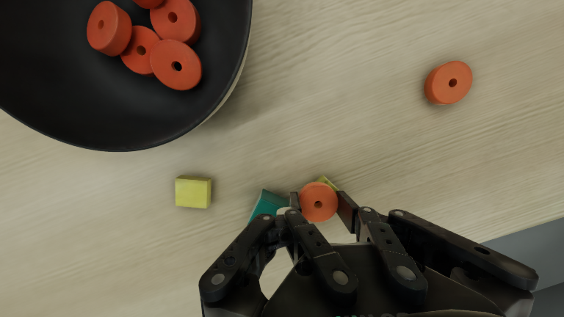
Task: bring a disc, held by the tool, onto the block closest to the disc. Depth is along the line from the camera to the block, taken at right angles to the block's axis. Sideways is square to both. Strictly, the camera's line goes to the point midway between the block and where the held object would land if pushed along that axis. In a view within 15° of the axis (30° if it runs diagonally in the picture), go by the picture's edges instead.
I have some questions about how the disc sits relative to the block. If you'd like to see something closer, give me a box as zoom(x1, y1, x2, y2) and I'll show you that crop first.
zoom(250, 120, 360, 230)
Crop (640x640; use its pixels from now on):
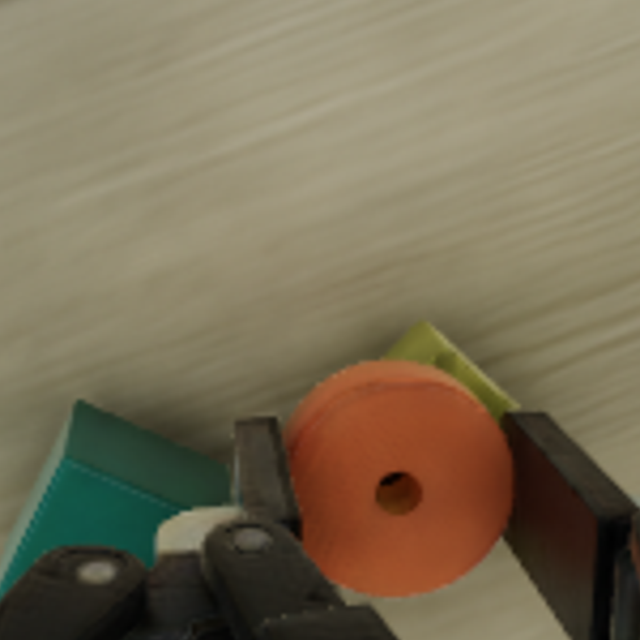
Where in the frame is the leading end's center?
[386, 464]
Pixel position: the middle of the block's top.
[442, 470]
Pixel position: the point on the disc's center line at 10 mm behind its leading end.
[399, 491]
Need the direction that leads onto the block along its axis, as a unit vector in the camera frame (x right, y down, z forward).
[-0.02, -0.22, 0.98]
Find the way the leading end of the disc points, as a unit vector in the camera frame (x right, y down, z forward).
[-0.02, -0.19, 0.98]
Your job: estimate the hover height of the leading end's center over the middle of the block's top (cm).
0.36 cm
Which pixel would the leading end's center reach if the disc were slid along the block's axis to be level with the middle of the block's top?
[381, 454]
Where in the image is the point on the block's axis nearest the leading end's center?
[448, 480]
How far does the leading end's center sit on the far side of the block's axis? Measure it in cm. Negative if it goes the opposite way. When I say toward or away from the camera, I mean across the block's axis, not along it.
-0.76
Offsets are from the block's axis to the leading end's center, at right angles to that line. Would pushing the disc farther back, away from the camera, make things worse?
No
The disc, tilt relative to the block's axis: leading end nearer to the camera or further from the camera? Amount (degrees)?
Further, 1 degree
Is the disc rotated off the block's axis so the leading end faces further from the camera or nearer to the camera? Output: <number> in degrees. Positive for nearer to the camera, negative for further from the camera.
-1
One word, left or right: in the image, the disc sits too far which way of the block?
left
